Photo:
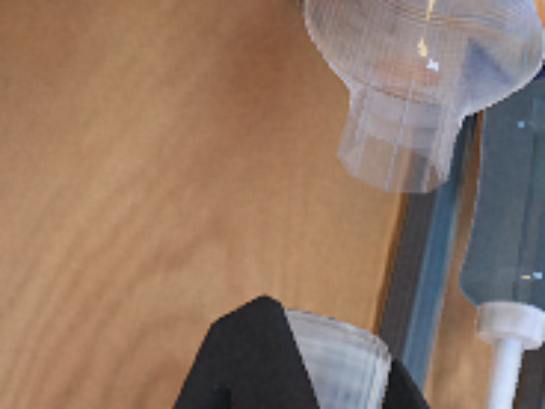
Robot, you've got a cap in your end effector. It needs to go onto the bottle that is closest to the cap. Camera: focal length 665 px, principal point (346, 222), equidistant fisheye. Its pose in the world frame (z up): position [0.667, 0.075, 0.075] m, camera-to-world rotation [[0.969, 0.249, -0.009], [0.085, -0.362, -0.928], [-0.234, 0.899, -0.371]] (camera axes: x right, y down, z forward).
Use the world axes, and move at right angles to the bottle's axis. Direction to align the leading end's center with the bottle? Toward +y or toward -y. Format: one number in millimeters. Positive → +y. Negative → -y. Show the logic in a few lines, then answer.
Move to the right ≈ 7.0 mm, along [1.00, 0.01, 0.00]
Move away from the viewer ≈ 9.3 mm, along [0.01, -1.00, 0.00]
y: 7.0 × 0.01 + 9.3 × -1.0 = -9.2 mm
Answer: -9.2

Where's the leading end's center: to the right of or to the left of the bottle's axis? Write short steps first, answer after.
Leading end at (313, 330), bottle at (391, 168)
Gap along the axis ≈ 39.8 mm
Pushed straight on, it lands at (363, 139)
Its miss has a component of 34.1 px to the left
Scale that way ≈ 4.86 px/mm
Offset = 34.1 / 4.86 = 7.0 mm
Answer: Left

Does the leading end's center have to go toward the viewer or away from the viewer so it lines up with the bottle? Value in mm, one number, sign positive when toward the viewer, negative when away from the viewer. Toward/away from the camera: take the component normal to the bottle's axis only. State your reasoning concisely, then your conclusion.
Leading end at (313, 330), bottle at (391, 168)
Gap along the axis ≈ 39.8 mm
Pushed straight on, it lands at (363, 139)
Its miss has a component of 21.4 px toward the viewer
Scale that way ≈ 2.29 px/mm
Offset = 21.4 / 2.29 = 9.3 mm
Answer: -9.3

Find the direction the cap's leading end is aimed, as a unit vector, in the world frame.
[-0.02, -0.01, -1.00]

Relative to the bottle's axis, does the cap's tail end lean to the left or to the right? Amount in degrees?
Right, 1 degree

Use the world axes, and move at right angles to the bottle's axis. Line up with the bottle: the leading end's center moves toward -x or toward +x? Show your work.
Move to the right ≈ 7.0 mm, along [1.00, 0.01, 0.00]
Move away from the viewer ≈ 9.3 mm, along [0.01, -1.00, 0.00]
x: 7.0 × 1.0 + 9.3 × 0.01 = 7.1 mm
Answer: +x

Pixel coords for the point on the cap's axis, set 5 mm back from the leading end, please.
(306, 357)

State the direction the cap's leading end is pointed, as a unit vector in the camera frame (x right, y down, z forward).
[0.22, -0.90, 0.38]
